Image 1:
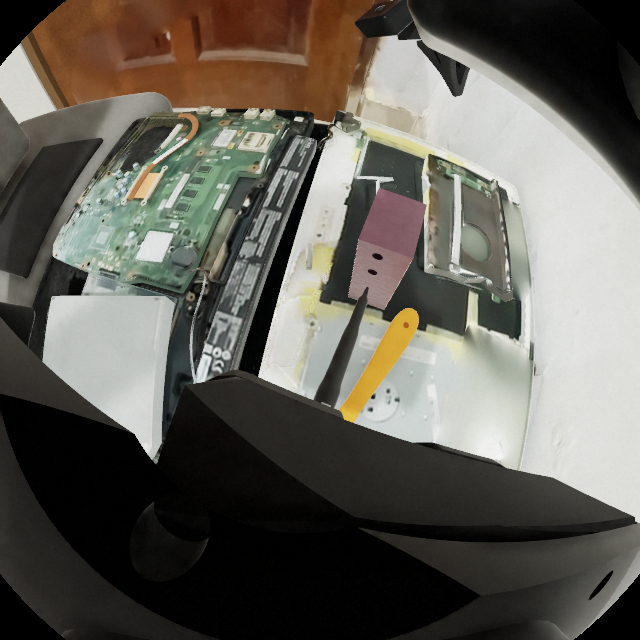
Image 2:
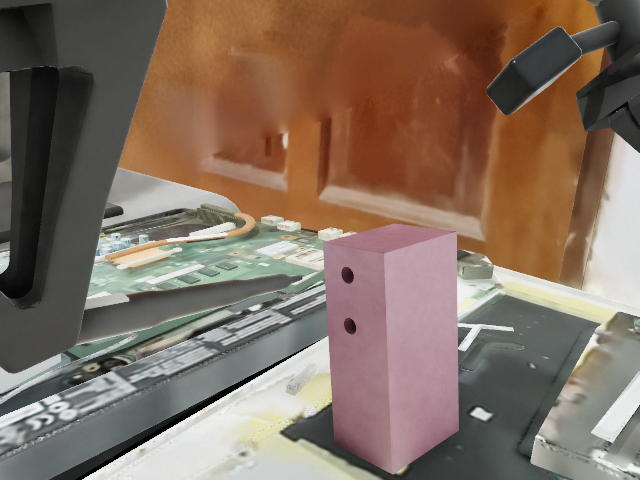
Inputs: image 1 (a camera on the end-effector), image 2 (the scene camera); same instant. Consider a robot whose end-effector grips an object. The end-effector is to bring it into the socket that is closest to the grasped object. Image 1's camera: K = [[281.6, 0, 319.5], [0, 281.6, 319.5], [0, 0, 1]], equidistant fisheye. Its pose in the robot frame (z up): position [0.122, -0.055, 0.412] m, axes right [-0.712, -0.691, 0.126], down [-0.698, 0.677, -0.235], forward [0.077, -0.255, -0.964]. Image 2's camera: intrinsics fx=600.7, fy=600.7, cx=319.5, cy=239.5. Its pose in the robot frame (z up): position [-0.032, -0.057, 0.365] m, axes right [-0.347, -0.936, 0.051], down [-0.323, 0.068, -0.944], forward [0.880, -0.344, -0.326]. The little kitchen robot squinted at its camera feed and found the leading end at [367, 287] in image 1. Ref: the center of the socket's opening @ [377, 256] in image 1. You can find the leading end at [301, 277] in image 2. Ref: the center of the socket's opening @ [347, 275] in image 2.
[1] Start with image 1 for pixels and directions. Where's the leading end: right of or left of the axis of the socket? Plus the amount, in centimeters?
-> 0.04 cm right

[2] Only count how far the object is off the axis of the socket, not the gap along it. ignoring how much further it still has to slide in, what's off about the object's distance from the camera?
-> it's too close

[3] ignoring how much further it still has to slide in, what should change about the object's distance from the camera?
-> make it farther

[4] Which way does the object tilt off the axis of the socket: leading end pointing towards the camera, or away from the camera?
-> away

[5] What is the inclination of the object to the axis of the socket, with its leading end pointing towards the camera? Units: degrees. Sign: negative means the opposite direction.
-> -4

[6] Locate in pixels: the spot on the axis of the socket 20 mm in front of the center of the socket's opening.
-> [365, 290]

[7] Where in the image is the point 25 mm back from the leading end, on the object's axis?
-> [350, 335]

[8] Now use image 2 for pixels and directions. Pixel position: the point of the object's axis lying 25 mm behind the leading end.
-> [232, 291]

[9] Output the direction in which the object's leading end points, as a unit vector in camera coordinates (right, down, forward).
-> [0.73, -0.11, 0.67]

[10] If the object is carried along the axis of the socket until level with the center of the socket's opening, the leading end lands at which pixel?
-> [347, 263]

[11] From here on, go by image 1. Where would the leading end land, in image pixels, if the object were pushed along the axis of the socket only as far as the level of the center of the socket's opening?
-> [379, 253]
